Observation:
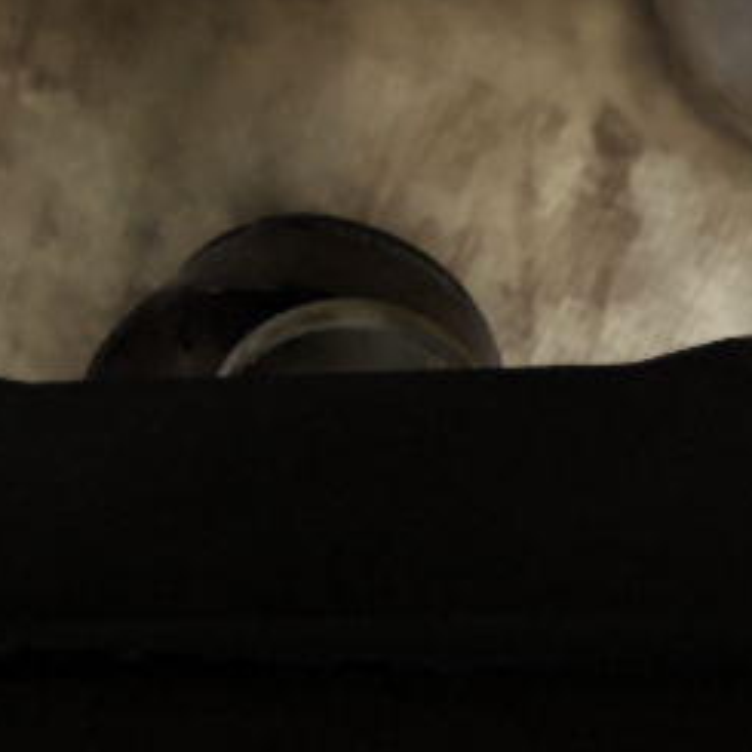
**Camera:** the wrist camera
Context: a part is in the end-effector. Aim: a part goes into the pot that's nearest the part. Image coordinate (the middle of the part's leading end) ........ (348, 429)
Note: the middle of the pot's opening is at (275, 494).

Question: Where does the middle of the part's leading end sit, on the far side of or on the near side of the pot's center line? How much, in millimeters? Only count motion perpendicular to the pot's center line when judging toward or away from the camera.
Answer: near side, 15.1 mm

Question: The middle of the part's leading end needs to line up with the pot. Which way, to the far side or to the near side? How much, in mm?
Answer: far side, 15.1 mm

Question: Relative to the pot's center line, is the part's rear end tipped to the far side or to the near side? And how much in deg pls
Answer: far side, 10°

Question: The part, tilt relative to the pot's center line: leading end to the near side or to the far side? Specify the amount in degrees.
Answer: near side, 10°

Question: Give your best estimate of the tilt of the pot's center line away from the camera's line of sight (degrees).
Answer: 29°

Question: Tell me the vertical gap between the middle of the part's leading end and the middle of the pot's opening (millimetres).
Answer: 4.6 mm

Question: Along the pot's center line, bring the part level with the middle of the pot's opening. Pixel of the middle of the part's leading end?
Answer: (348, 416)

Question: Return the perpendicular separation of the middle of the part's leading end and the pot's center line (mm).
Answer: 18.2 mm
